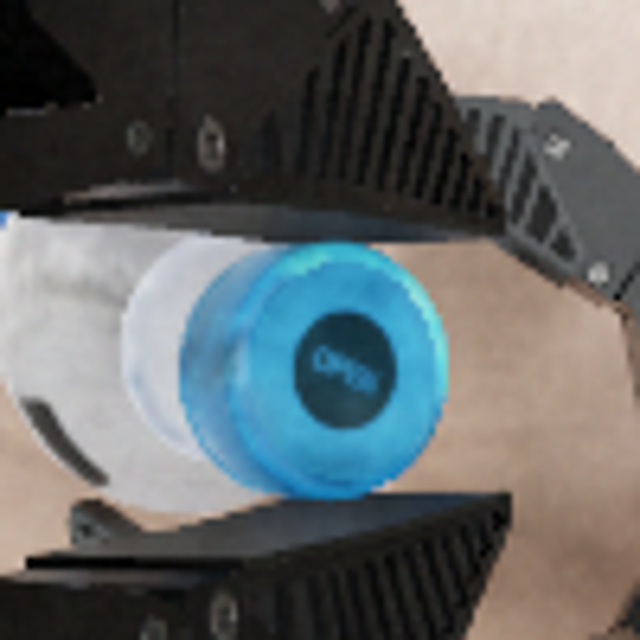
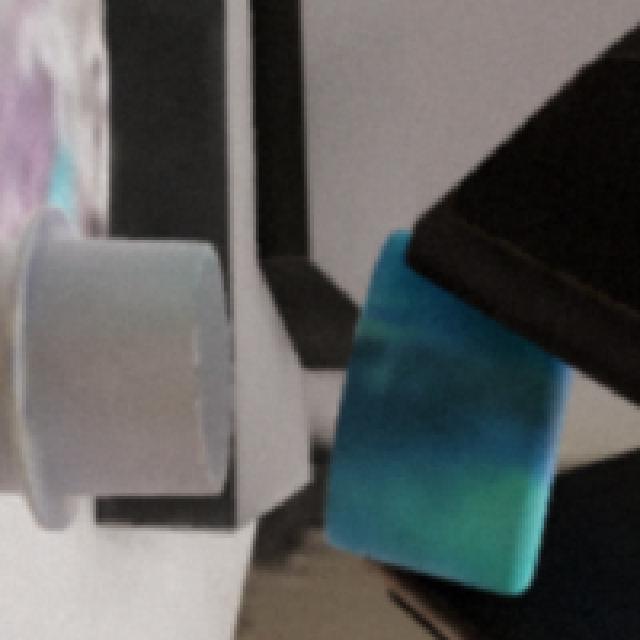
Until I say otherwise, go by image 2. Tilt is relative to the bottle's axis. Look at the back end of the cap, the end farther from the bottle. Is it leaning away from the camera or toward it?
Toward it

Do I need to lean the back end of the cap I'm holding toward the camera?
No.

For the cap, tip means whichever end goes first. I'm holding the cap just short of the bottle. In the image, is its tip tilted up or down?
Up

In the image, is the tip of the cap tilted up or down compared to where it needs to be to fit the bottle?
up

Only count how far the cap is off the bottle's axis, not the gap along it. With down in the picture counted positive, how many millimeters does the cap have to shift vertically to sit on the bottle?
-2 mm

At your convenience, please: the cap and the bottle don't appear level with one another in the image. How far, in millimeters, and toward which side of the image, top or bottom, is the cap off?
Toward the bottom, 2 mm

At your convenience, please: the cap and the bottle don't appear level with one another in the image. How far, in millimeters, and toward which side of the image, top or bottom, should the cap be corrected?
Toward the top, 2 mm
